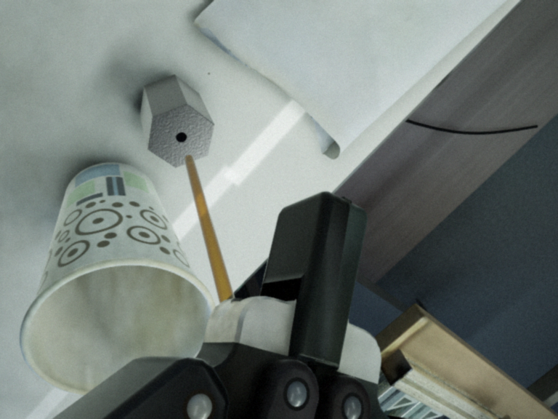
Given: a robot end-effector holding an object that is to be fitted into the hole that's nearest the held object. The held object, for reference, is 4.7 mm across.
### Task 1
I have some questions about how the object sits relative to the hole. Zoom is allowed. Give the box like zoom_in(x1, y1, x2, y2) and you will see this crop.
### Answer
zoom_in(120, 100, 220, 200)
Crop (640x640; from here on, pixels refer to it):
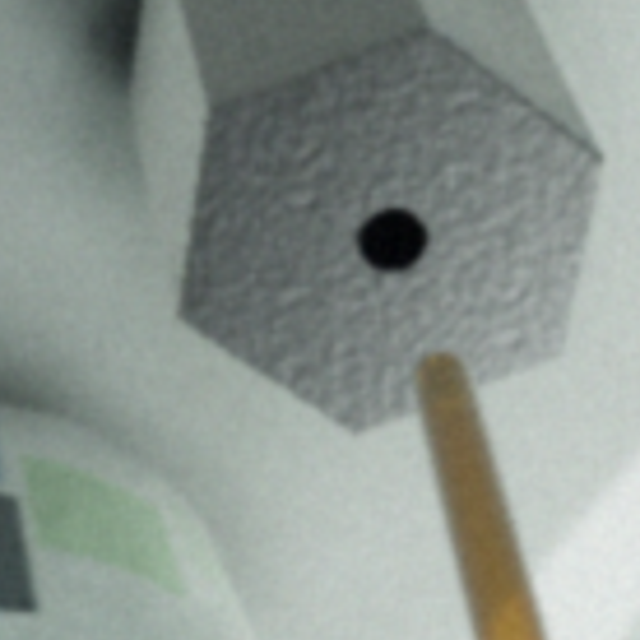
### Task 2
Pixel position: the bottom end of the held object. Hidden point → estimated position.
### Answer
(440, 377)
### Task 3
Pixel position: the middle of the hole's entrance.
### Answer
(392, 240)
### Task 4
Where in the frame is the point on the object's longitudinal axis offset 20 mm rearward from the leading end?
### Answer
(469, 483)
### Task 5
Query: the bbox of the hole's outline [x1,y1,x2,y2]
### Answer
[357, 208, 427, 271]
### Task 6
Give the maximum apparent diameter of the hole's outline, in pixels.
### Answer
70 px
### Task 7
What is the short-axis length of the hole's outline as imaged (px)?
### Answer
62 px
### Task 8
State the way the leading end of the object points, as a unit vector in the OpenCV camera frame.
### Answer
[-0.26, -0.46, 0.85]
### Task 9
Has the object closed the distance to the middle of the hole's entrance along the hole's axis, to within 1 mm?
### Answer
No
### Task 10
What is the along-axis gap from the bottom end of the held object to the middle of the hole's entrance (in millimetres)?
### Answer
29.1 mm
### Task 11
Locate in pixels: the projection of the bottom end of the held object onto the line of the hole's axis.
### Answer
(451, 406)
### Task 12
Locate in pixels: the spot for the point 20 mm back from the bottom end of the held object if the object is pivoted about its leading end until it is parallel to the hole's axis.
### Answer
(487, 509)
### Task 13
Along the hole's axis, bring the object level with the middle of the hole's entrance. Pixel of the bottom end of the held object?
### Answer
(382, 212)
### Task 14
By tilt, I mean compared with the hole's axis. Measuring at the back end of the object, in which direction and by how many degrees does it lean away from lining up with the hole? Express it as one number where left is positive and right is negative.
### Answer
+2°
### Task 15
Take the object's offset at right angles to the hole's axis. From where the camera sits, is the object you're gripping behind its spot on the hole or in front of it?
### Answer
In front
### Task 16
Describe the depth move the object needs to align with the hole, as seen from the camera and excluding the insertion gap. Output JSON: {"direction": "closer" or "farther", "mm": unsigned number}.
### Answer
{"direction": "farther", "mm": 2.7}
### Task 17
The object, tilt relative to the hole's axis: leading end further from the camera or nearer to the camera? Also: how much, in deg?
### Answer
Further, 7 deg
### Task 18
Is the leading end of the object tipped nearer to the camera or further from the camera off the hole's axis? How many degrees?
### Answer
Further, 7 deg
